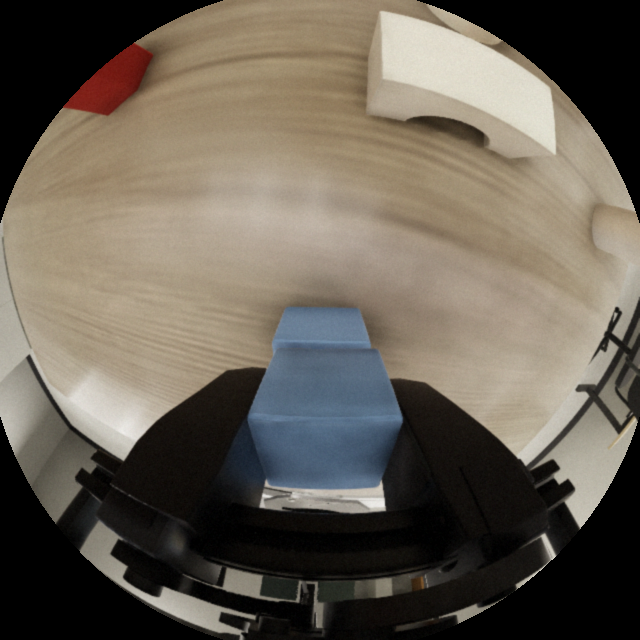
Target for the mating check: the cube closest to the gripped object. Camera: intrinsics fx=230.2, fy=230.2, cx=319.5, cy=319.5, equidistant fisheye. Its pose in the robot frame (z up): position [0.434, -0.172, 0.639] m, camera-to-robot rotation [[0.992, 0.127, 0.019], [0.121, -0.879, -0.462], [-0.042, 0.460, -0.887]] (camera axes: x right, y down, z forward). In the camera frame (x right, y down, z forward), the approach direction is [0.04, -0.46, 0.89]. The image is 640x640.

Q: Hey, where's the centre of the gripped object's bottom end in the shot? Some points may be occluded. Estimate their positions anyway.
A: (326, 388)
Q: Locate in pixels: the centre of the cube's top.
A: (320, 380)
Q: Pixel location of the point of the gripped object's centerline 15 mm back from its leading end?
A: (326, 424)
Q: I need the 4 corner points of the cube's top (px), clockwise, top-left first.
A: (269, 341), (372, 344), (360, 410), (279, 407)
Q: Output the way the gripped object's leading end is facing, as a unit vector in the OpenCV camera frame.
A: [0.03, -0.38, 0.93]
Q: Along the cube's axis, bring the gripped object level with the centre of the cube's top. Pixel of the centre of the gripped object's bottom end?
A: (326, 380)
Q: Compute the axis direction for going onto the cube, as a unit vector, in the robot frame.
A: [0.00, 0.00, -1.00]
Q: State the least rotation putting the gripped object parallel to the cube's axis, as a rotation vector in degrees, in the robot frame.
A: [5, 0, 0]
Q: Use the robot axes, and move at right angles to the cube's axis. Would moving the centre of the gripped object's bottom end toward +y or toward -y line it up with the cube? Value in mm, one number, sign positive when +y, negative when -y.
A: -0.6
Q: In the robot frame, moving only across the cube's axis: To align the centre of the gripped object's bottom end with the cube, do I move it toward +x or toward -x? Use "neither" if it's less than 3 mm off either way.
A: neither
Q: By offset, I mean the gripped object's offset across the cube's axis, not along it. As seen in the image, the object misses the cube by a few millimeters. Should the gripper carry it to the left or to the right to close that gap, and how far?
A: To the left, 2.1 mm
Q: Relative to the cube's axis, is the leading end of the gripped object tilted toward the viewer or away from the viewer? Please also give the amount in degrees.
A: 5 degrees away
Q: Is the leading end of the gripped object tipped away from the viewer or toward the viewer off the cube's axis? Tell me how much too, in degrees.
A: 5 degrees away
